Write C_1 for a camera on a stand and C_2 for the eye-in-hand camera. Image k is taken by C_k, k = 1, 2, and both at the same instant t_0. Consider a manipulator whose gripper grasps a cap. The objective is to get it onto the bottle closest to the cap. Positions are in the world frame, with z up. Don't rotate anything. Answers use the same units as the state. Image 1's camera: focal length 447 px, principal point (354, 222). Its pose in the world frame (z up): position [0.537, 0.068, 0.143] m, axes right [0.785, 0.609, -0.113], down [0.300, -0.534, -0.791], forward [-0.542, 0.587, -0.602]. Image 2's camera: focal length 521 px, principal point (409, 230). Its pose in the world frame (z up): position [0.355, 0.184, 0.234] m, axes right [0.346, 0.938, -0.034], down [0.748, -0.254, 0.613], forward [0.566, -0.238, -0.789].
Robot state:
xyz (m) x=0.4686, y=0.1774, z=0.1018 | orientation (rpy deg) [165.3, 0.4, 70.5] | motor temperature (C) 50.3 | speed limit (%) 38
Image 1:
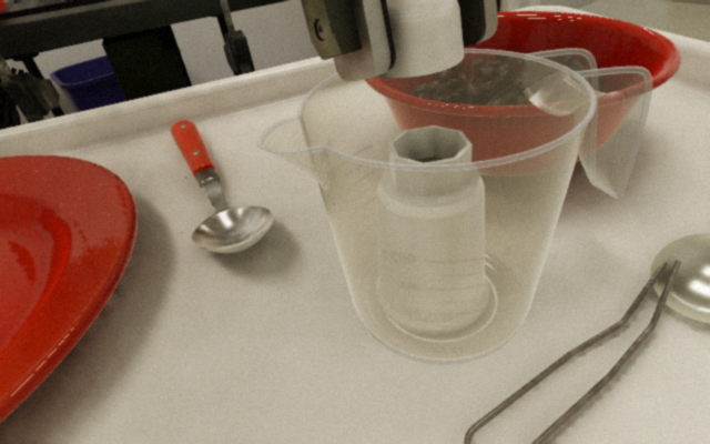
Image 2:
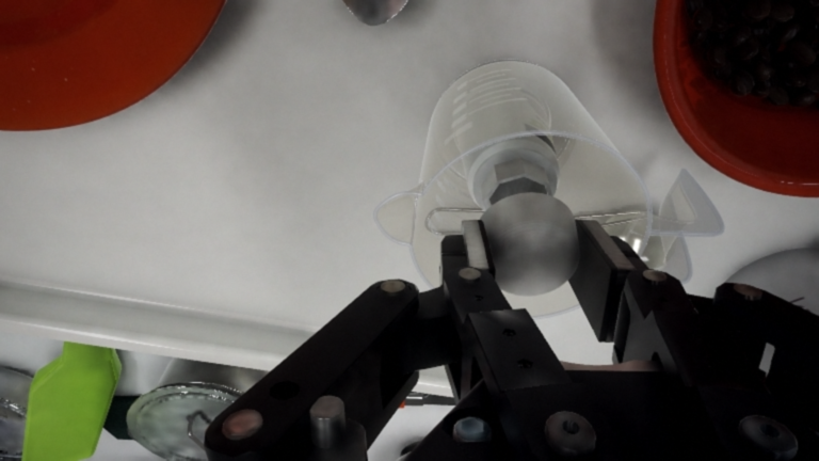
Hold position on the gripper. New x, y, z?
x=0.4686, y=0.1774, z=0.1018

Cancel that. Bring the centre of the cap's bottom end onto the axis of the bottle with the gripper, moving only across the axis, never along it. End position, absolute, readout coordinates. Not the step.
x=0.4754, y=0.1774, z=0.1018
